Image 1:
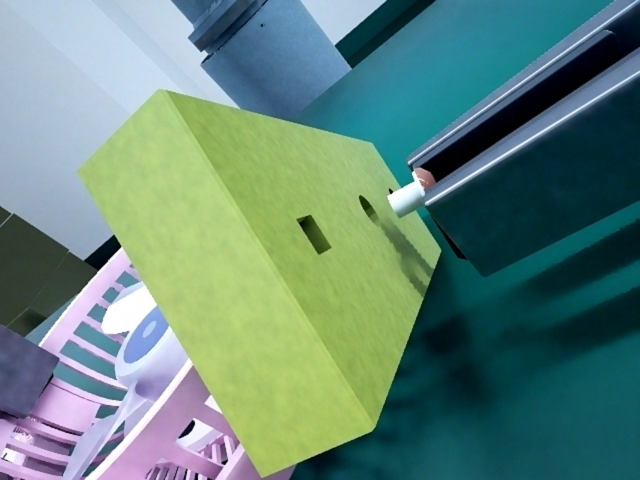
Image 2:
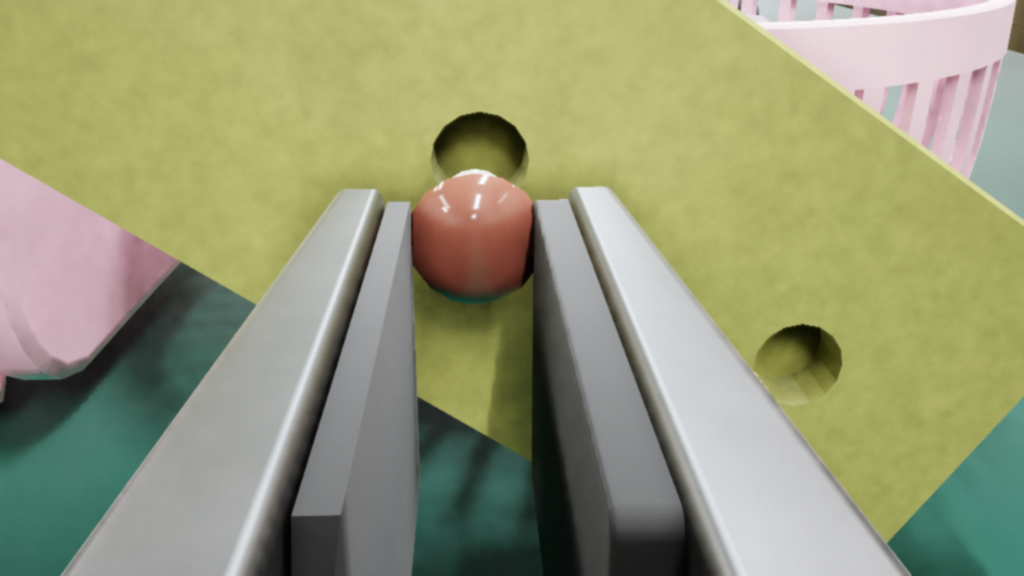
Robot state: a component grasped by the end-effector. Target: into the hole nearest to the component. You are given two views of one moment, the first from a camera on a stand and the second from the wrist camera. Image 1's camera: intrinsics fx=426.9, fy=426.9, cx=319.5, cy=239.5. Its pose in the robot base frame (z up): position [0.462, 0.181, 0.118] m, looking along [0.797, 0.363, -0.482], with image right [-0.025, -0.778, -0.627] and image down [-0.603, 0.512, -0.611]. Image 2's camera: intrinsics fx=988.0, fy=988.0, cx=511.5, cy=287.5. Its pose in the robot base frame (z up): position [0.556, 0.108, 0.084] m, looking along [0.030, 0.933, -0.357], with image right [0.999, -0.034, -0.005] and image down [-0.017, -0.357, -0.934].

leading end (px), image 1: [393, 207]
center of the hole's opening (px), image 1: [370, 211]
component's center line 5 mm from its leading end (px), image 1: [411, 198]
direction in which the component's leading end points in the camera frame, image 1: [-0.84, 0.45, 0.31]
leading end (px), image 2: [475, 201]
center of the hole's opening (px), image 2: [479, 161]
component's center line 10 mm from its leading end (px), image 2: [476, 243]
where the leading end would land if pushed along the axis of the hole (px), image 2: [475, 186]
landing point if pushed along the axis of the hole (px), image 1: [376, 218]

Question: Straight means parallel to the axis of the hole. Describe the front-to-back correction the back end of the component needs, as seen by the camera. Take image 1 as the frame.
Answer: Leaning toward the camera

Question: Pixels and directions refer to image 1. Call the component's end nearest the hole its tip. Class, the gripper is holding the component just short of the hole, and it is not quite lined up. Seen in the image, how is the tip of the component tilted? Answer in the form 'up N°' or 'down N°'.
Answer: up 5°

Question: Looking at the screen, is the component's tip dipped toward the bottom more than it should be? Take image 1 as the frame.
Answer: No

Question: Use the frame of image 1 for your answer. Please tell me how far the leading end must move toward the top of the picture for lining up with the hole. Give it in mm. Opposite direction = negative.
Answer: 3

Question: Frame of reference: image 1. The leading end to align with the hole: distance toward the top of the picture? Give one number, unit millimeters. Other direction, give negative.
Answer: 3

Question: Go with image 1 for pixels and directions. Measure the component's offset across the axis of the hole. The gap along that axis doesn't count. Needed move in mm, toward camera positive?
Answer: 1 mm

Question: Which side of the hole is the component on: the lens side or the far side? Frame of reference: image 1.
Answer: the far side
